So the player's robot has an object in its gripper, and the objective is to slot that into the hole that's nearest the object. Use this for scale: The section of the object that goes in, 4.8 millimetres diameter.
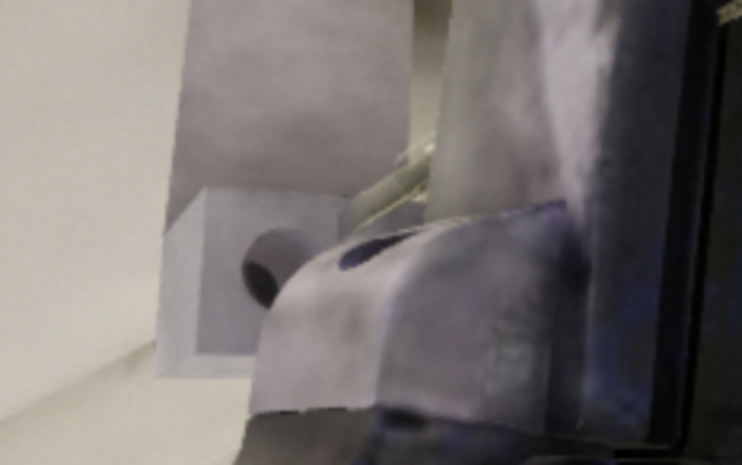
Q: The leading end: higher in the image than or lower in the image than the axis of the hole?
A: Higher
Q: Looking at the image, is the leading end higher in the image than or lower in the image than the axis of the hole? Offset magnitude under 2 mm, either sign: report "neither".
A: Higher
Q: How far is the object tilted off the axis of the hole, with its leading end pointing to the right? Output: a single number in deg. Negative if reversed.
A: -16.2
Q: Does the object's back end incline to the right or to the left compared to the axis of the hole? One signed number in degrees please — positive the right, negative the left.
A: 16.2
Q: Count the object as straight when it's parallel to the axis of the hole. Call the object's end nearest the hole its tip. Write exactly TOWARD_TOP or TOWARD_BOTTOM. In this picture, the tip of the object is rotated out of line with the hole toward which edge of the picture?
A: TOWARD_BOTTOM
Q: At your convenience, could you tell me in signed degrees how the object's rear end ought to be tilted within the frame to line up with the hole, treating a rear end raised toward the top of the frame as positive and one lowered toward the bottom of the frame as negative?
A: -11.8°
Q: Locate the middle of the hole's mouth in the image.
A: (285,269)
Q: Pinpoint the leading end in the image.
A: (339,228)
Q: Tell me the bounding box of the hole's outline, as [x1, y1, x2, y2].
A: [242, 227, 328, 311]
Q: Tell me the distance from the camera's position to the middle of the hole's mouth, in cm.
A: 15.3 cm
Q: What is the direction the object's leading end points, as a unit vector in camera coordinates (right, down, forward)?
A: [-0.63, 0.38, 0.68]
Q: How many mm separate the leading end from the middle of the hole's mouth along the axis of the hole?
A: Unclear from nearly end-on: probably 0 to 14 mm. A side view would settle it.
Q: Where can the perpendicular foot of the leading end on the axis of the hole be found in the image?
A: (294,263)
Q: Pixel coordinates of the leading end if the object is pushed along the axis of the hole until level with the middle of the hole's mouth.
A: (330,234)
